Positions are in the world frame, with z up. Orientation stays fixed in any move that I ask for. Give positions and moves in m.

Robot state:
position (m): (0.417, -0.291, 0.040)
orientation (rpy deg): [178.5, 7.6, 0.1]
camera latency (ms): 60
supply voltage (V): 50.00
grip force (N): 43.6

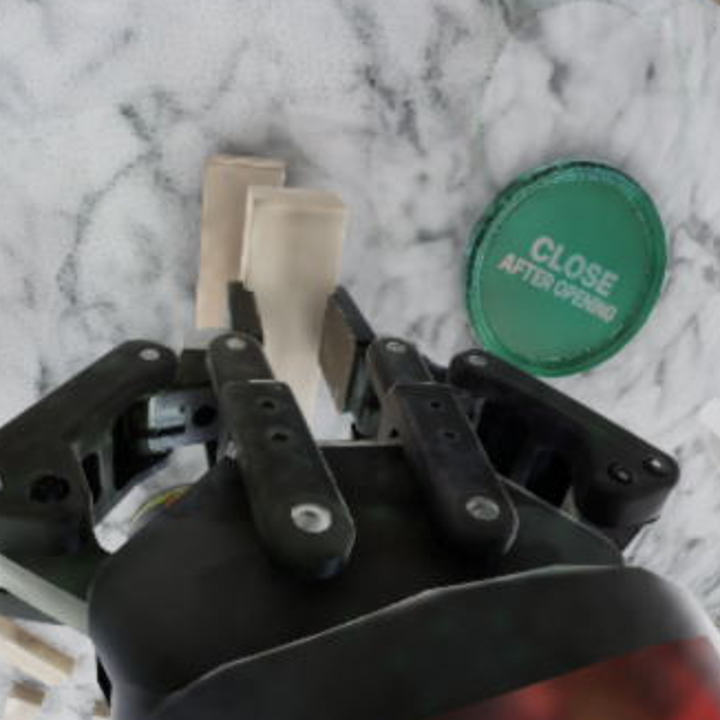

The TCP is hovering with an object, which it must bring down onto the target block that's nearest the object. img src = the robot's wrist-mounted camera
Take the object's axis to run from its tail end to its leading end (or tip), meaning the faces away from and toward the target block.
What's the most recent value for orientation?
[178.5, 7.6, 0.1]
